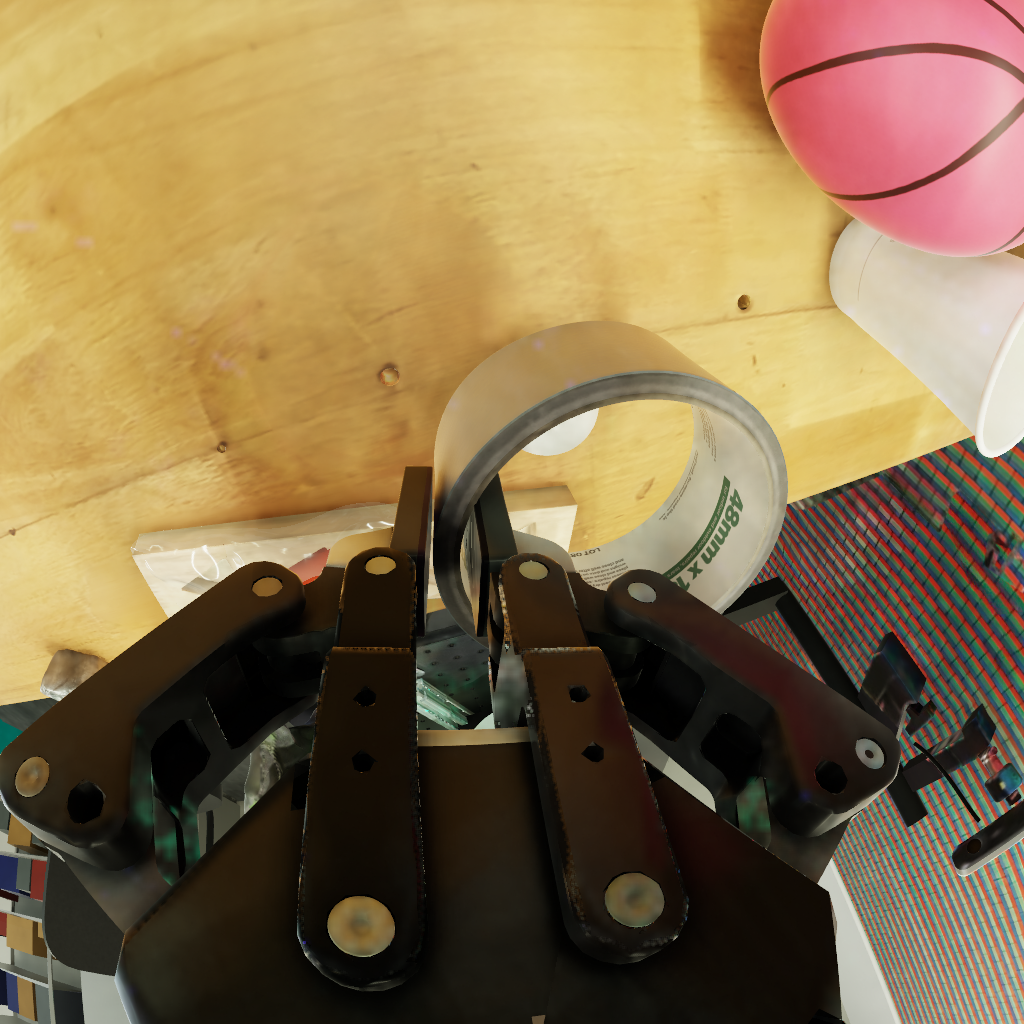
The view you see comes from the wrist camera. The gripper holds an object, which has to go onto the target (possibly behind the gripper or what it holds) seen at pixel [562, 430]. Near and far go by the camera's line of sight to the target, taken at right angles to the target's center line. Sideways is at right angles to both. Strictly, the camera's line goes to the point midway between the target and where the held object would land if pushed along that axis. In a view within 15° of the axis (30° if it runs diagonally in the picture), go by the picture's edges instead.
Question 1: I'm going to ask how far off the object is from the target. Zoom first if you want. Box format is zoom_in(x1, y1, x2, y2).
zoom_in(330, 330, 700, 700)
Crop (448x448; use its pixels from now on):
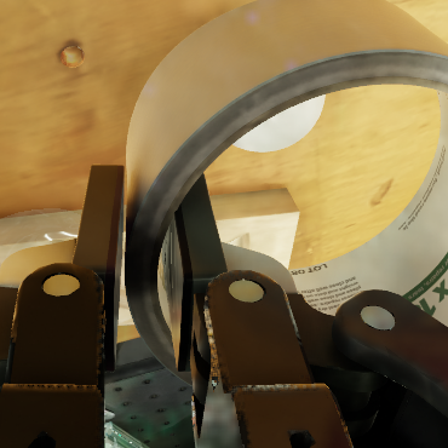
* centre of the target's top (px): (281, 121)
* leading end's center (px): (303, 156)
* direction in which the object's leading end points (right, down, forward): [-0.14, -0.56, 0.82]
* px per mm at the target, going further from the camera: 2.7
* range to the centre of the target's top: 18.2 cm
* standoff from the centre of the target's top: 21 mm
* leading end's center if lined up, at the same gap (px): (305, 163)
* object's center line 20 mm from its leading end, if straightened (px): (331, 204)
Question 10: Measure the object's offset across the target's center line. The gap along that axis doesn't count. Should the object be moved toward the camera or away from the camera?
away from the camera
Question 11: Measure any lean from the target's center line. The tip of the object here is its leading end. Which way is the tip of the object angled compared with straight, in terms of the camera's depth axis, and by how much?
Away from the camera, 9.8°
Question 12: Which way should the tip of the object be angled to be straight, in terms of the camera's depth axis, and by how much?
Toward the camera, 9.8°
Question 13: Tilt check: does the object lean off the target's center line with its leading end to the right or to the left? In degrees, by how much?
right, 1.3 degrees
